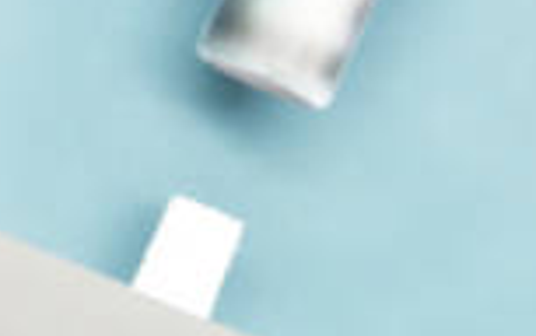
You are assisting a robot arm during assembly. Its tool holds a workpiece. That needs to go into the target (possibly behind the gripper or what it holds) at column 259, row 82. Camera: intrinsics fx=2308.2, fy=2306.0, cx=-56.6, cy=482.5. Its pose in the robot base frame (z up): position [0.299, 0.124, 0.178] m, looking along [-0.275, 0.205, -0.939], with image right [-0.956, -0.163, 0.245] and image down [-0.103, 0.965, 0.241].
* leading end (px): [208, 210]
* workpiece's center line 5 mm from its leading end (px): [183, 269]
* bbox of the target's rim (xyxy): [204, 57, 314, 107]
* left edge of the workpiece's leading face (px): [172, 195]
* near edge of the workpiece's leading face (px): [209, 208]
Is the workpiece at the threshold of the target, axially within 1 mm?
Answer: no
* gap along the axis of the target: 10.5 mm
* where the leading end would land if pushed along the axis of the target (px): [264, 87]
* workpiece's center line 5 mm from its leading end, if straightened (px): [181, 268]
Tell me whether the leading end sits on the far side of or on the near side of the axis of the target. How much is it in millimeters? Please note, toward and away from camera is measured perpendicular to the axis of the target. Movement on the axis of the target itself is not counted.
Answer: Unclear from this view: probably between 1.0 mm to the near side and 12.0 mm to the far side. A closer look or another angle would help.
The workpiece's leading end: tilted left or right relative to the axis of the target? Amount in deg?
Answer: left, 1.8 deg
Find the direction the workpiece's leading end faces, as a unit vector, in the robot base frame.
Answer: [-0.25, -0.97, -0.04]
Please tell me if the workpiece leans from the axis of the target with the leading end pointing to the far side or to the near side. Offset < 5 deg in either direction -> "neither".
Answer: neither
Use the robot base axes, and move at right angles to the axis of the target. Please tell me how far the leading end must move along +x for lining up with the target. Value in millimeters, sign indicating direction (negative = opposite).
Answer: 1.5
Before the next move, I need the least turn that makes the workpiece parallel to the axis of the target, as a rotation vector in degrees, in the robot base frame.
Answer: [-2, 1, -1]
